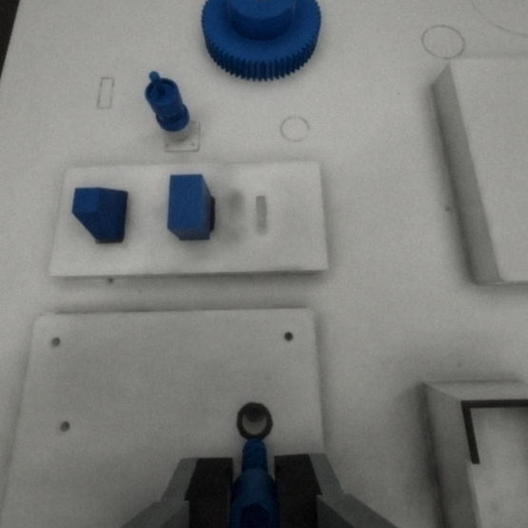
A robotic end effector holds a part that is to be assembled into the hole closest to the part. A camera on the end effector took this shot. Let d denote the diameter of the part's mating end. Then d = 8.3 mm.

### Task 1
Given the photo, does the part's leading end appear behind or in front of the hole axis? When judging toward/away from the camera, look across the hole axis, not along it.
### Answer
behind
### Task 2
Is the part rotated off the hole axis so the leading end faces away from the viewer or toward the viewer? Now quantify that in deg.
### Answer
0 degrees
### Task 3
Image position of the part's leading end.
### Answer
[254, 450]
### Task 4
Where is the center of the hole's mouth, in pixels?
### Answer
[254, 421]
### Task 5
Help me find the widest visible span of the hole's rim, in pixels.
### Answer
28
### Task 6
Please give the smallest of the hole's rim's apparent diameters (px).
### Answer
24
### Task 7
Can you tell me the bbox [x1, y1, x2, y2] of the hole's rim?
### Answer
[242, 408, 266, 435]
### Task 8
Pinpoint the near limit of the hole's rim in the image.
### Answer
[255, 408]
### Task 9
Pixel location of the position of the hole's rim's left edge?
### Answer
[242, 421]
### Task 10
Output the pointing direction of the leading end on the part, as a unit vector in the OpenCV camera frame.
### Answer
[-0.01, 0.21, 0.98]
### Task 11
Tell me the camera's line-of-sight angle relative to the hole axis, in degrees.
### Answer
22
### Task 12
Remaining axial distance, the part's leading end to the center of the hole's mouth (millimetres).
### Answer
1.1 mm
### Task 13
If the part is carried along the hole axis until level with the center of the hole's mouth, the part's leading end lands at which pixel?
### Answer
[254, 448]
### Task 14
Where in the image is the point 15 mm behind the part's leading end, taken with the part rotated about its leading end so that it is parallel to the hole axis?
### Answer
[253, 480]
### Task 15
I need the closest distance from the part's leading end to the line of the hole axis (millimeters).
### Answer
8.5
